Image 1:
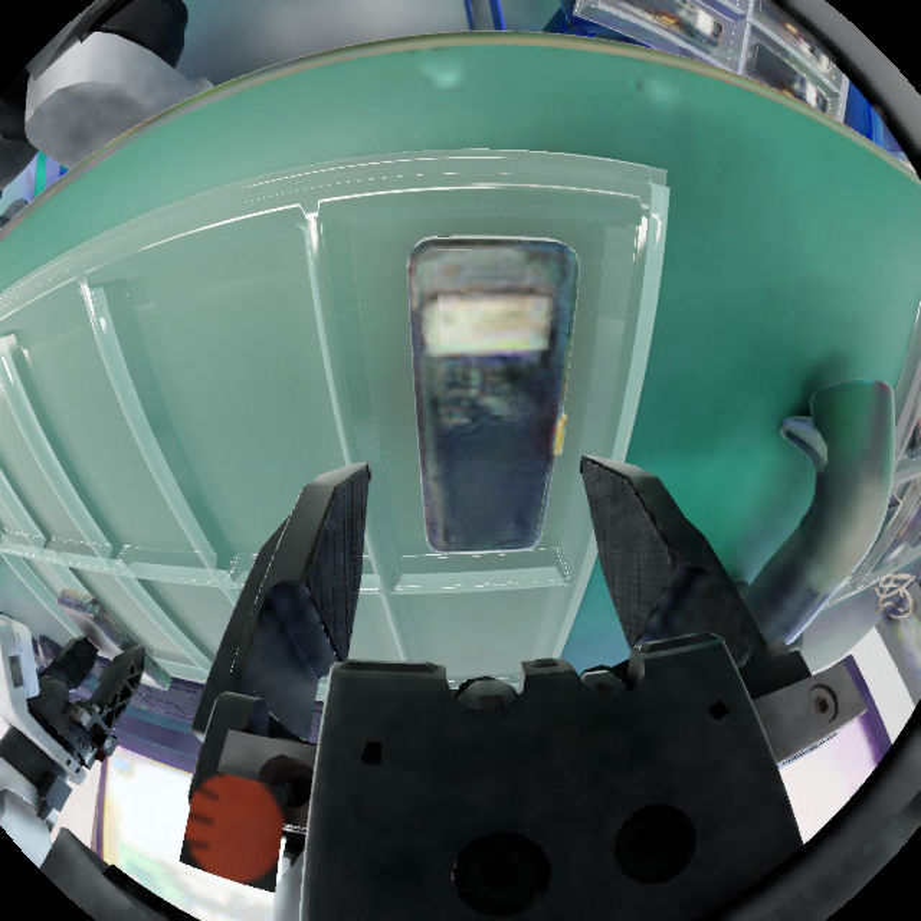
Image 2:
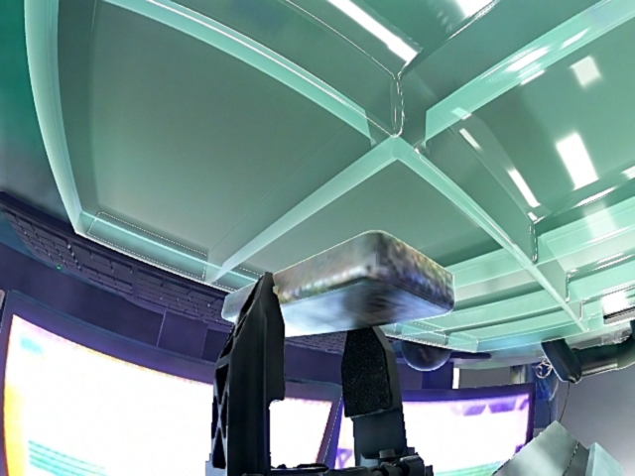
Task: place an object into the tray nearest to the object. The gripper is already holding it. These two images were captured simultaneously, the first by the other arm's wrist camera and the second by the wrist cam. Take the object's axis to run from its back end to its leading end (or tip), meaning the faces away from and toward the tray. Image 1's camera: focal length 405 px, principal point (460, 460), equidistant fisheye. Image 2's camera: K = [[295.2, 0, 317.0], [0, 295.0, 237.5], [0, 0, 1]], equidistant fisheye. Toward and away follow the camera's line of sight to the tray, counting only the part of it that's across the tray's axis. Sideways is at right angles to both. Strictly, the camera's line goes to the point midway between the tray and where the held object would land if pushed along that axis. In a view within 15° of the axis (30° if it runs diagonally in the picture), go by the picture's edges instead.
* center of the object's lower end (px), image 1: (119, 636)
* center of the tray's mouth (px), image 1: (132, 631)
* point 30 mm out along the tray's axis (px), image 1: (118, 664)
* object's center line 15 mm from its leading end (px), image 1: (112, 652)
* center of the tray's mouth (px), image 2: (337, 280)
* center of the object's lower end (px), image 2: (315, 287)
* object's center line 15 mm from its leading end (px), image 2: (310, 320)
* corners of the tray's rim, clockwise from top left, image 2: (210, 283), (398, 158), (523, 266), (317, 316)
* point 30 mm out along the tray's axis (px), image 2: (329, 343)
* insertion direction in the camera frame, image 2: [0.13, -0.88, 0.46]
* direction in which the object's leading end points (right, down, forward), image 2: [0.13, -0.87, 0.48]
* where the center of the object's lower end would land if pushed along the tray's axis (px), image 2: (317, 273)
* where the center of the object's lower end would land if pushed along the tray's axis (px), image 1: (123, 629)
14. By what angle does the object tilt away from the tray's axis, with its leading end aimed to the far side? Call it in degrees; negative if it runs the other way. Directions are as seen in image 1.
0
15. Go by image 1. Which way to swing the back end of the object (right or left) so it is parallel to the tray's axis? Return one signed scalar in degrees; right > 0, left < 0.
1
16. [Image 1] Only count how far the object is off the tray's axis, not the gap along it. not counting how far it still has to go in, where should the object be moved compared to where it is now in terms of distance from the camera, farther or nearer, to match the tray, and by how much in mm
nearer, 8.6 mm
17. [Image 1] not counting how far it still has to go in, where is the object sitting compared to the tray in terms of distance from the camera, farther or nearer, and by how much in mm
farther, 8.6 mm
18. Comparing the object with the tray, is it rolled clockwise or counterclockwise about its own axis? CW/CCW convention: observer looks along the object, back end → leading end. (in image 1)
clockwise
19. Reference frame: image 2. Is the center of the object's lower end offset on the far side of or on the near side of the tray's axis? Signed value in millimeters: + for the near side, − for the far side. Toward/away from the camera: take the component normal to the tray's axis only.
6.5
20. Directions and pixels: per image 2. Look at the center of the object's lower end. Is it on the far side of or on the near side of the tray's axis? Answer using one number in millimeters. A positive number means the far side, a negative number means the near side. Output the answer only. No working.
-6.5
